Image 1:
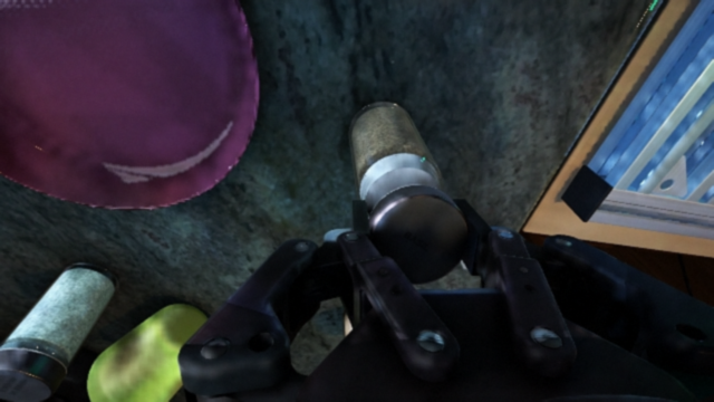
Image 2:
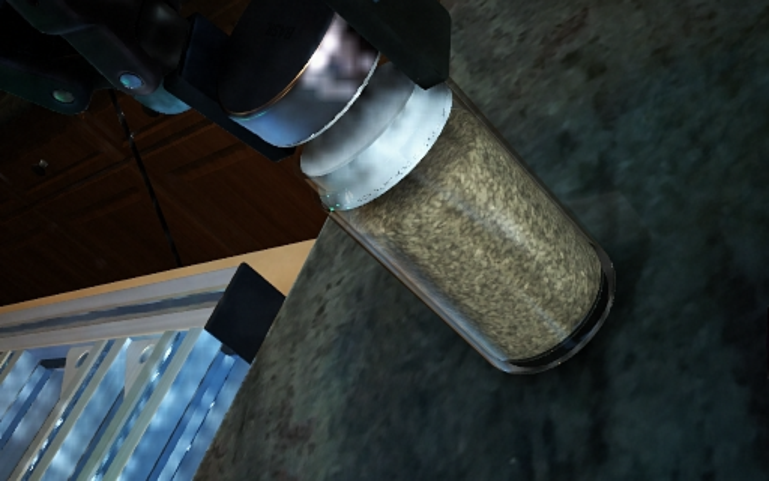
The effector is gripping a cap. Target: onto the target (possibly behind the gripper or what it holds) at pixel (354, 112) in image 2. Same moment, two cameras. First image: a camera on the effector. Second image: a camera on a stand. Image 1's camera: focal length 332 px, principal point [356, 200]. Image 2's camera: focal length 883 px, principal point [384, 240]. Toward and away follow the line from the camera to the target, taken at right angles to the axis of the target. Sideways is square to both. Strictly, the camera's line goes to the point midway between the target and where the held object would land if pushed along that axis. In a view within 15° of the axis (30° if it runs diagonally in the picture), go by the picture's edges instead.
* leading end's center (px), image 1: [413, 229]
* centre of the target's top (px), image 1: [403, 201]
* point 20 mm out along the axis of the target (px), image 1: [411, 228]
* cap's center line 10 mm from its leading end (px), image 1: [418, 238]
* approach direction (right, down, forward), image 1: [-0.07, -0.59, 0.81]
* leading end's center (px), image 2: [321, 64]
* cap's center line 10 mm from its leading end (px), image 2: [289, 41]
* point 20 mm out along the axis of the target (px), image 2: [295, 52]
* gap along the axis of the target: 11.3 mm
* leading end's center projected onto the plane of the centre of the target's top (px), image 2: [352, 96]
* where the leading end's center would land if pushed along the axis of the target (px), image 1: [408, 214]
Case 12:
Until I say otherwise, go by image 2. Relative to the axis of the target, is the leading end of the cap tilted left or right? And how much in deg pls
10° right
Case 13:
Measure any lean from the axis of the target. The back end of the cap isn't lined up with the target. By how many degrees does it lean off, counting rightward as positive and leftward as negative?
-10°
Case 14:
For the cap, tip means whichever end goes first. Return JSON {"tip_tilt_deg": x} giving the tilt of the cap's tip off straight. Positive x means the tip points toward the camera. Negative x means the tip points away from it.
{"tip_tilt_deg": -12}
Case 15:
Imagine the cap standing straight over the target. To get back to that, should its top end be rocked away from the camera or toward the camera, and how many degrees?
Away from the camera, 12 degrees.
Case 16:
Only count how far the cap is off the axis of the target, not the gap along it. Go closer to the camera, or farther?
Closer.
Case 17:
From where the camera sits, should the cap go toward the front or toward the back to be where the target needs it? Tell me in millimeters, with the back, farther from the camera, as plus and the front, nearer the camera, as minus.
-8.3 mm
